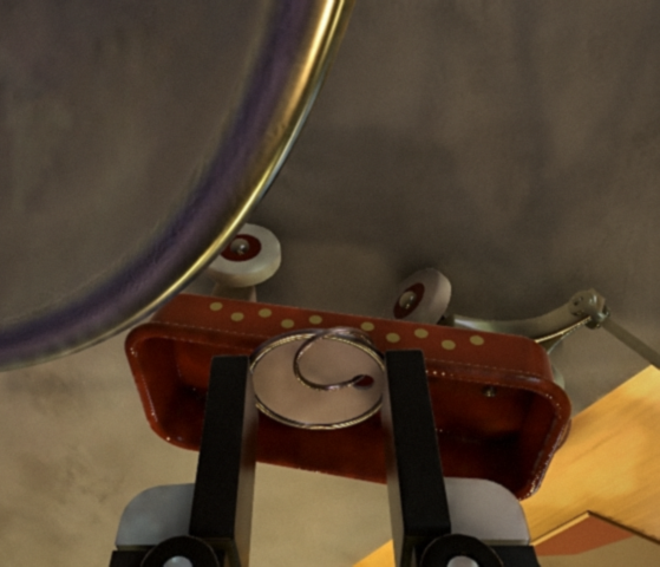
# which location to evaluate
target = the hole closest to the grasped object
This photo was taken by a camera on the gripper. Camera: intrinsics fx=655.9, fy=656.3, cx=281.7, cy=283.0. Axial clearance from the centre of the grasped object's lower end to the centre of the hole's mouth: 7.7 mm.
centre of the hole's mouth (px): (331, 422)
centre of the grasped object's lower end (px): (321, 374)
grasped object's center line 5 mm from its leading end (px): (322, 394)
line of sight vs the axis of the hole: 56°
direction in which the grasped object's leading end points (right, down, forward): [0.03, -0.68, 0.73]
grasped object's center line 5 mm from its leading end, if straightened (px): (317, 393)
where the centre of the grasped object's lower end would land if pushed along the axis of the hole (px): (328, 346)

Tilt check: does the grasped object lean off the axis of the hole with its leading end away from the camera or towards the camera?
away

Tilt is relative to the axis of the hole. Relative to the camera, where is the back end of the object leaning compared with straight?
Toward the camera

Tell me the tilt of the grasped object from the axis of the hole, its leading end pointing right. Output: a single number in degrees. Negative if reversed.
-11

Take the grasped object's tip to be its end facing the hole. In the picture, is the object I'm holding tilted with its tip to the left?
Yes

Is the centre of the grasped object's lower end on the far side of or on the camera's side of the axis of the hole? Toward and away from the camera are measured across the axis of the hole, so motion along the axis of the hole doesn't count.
camera's side

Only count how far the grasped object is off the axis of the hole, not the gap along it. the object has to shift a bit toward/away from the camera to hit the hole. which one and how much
away, 26.9 mm
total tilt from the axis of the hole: 11°
